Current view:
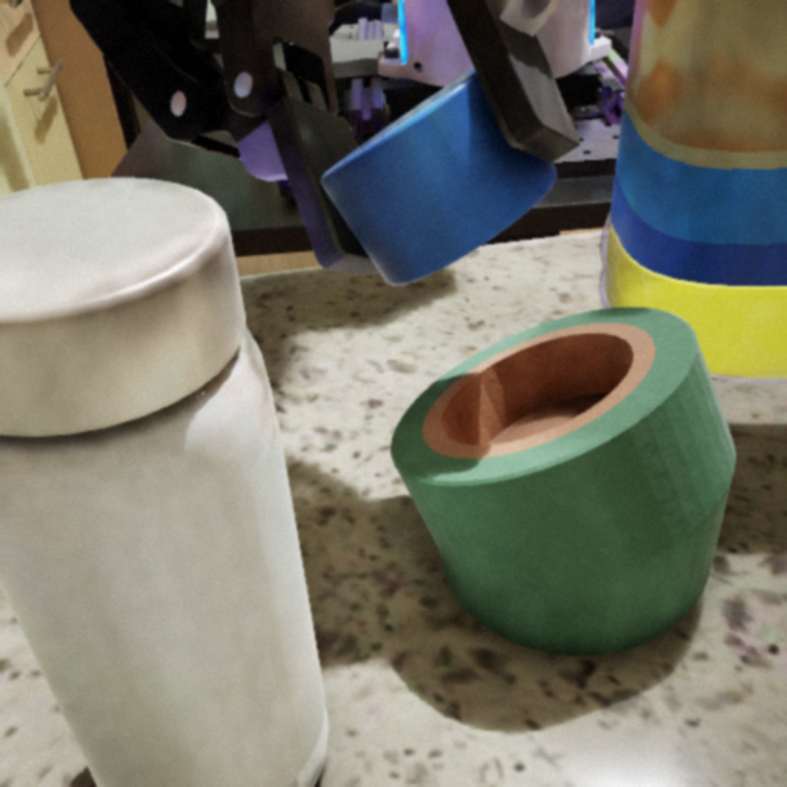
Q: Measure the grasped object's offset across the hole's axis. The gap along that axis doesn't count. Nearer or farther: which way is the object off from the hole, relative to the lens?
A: Farther

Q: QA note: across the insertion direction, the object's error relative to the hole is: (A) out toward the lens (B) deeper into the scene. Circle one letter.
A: B

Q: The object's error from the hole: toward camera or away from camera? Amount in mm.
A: Away from camera, 11 mm.

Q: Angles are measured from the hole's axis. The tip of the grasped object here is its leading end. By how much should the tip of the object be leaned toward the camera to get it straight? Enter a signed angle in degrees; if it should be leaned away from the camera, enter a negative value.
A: -2.0°

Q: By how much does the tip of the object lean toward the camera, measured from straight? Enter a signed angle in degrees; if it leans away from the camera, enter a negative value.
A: 2.0°

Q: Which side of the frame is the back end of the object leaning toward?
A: Left

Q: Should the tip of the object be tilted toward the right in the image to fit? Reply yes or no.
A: no

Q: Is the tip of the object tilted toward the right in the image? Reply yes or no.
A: yes
